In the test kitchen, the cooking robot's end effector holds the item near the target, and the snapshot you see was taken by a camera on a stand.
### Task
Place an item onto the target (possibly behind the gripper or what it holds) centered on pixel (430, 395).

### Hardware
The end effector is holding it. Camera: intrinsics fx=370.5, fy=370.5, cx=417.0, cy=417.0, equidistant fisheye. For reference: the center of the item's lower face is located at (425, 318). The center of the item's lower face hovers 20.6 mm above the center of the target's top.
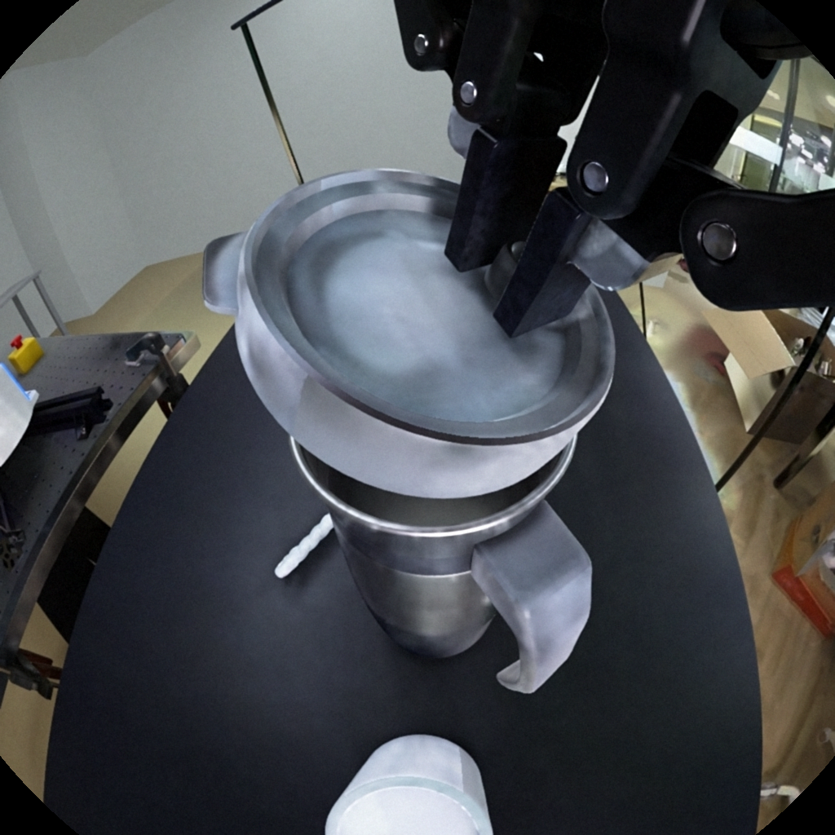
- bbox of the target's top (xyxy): [285, 315, 578, 534]
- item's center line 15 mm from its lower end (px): (444, 276)
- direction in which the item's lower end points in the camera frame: [-0.27, 0.45, 0.85]
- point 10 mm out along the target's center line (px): (429, 368)
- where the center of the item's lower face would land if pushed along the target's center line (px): (427, 377)

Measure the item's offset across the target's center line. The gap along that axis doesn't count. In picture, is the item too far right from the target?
No

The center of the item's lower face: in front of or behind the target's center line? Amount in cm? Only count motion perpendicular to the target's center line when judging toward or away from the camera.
behind, 0.78 cm

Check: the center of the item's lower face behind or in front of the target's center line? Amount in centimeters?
behind, 0.78 cm

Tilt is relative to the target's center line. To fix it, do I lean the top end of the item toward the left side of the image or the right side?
Left side

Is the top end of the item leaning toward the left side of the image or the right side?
Right side

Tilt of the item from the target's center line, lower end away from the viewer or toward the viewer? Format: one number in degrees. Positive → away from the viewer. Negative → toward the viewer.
15
